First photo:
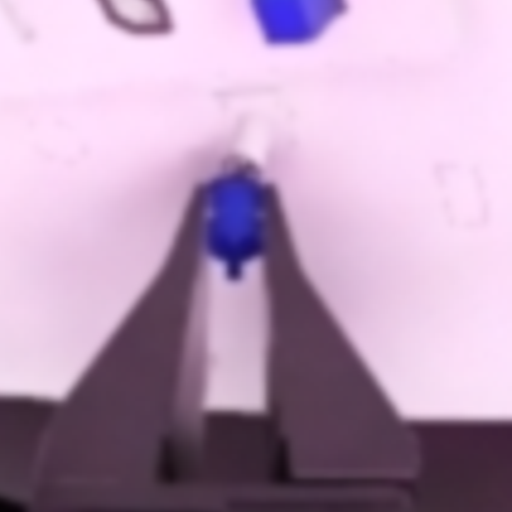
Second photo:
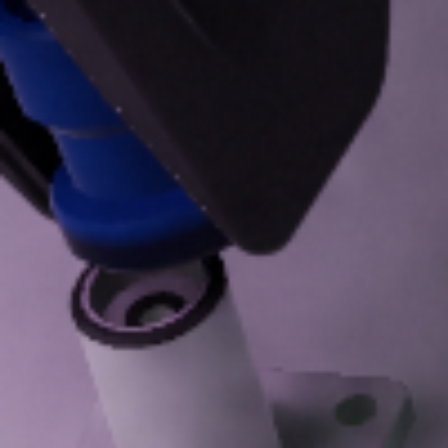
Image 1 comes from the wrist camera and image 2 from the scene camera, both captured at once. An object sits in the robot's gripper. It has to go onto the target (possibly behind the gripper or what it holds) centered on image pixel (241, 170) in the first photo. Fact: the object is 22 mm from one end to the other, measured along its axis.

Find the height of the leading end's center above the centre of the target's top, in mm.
3
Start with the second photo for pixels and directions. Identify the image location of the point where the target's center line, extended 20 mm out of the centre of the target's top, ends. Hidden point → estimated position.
(53,0)
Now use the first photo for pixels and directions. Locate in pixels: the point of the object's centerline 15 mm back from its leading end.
(234,250)
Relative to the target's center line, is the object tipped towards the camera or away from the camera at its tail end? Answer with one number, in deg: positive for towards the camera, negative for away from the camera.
-3
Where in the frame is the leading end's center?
(236,191)
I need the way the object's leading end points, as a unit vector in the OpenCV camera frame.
[-0.01, -0.84, 0.54]
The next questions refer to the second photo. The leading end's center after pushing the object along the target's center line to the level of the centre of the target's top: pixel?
(201,236)
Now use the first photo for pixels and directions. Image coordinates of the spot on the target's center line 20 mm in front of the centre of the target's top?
(217,243)
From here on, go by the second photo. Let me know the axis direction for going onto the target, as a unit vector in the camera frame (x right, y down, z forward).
[0.28, 0.64, 0.71]
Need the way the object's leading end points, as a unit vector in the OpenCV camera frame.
[0.37, 0.76, 0.53]
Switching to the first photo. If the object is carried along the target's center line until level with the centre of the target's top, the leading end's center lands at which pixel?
(238,182)
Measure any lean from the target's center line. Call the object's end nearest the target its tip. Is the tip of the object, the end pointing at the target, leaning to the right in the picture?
No
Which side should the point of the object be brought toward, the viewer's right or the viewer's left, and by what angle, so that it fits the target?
The viewer's right, 13°
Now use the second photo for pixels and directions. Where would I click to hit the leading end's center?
(190,201)
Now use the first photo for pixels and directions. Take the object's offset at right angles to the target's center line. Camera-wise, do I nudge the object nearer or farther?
nearer
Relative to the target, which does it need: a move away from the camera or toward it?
toward
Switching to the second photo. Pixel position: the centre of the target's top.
(146,284)
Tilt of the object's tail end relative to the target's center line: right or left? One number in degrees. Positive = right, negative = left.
-4
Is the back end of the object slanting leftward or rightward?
It slants leftward.
